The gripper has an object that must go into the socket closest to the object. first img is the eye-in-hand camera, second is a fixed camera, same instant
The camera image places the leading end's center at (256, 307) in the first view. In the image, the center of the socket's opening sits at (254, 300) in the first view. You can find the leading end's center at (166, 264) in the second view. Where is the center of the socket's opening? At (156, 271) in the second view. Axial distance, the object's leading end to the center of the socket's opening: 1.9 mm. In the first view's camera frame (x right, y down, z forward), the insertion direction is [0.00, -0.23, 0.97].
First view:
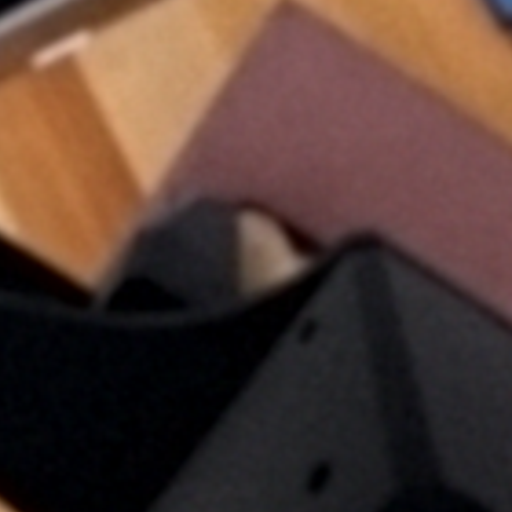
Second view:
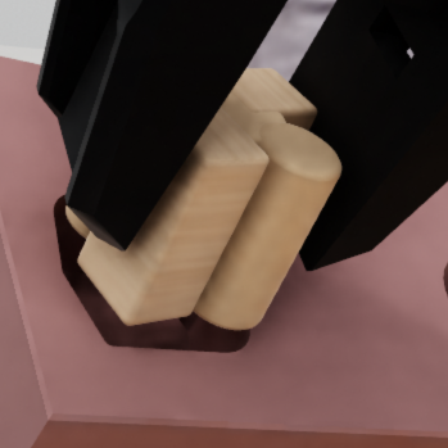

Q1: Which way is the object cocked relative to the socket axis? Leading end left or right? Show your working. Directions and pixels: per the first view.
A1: Leading end at (256, 307)
10 mm back along its center line: (261, 324)
If it were straight, that would be at (259, 330)
The difference has a component of 2.7 px right
At about 6.42 px/mm, that's 2.7 / 6.42 = 0.4 mm
Its back end leans asin(0.4 / 10) = 2° that way, so its leading end points left
Answer: Left
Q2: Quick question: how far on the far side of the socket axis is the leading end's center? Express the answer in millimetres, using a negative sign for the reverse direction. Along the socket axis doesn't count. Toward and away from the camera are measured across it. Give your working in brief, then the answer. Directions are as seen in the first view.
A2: The first view: leading end at (256, 307), socket at (254, 300)
The second view: leading end at (166, 264), socket at (156, 271)
Let g be the gap along the axis, d the offset away from the first view's camera, and s the offset to the right in the first view
s ≈ 0.1 mm
In the first view it looks 1.2 mm out along the axis: 0.36 g + 0.93 d = 1.2
In the second view it looks 1.5 mm out along the axis: 0.8 g - 0.11 d + 0.59 s = 1.5
Solving: g = 1.9 mm, d = 0.6 mm
Answer: +0.6
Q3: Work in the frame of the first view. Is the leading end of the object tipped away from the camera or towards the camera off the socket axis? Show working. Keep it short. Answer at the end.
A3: If it were straight, the object would be seen about 22° from end-on
It's seen about 16° from end-on
Its back end leans 22 - 16 = 6° towards the camera, so its leading end points away from the camera
Answer: Away
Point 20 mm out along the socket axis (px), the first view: (261, 347)
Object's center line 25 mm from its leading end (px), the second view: (239, 116)
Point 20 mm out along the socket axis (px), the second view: (223, 166)
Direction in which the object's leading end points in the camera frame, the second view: [-0.41, 0.81, 0.41]
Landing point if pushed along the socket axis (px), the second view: (160, 273)
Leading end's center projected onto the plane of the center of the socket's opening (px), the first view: (255, 303)
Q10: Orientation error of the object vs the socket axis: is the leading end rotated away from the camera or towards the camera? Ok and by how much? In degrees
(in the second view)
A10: Towards, 4°
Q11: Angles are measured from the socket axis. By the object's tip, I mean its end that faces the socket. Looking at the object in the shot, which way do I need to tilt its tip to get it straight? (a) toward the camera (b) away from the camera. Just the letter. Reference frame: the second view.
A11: b
